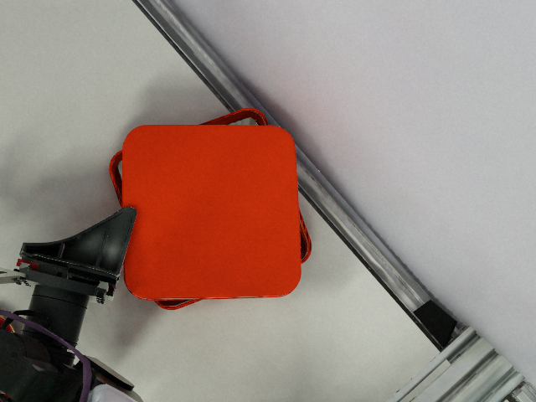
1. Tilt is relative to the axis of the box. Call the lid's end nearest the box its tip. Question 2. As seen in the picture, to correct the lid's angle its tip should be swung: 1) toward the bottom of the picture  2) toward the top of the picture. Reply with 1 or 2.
2
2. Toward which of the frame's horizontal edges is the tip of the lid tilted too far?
Toward the bottom edge
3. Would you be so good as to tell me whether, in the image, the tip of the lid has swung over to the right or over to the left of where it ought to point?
It has swung 6° over to the left.
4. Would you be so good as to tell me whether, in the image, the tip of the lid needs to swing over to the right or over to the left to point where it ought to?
It needs to swing 6° over to the right.
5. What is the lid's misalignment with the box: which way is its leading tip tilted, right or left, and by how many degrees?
Left, 6 degrees
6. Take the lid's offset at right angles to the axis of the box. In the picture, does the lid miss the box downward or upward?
It misses downward in the picture.
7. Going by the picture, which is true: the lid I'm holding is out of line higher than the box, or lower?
lower
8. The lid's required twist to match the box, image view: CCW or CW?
CCW
